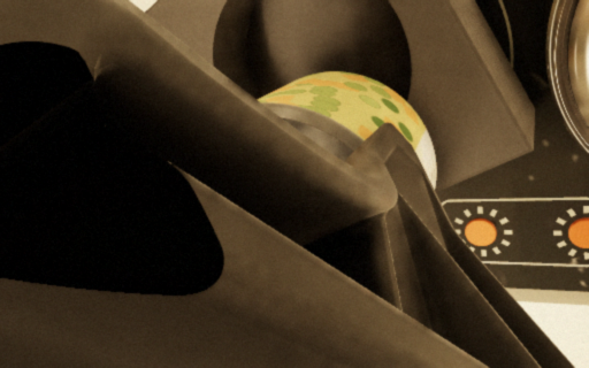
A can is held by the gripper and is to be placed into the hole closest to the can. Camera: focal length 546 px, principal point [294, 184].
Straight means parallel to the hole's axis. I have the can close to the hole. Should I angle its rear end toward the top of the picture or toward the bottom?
Bottom

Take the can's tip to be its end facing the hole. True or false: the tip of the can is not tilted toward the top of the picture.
True

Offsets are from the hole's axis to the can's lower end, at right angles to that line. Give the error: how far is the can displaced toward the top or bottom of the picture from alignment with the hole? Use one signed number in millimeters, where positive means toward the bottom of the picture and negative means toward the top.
+30 mm

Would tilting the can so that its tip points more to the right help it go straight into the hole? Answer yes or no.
yes

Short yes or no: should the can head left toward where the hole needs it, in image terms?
Yes
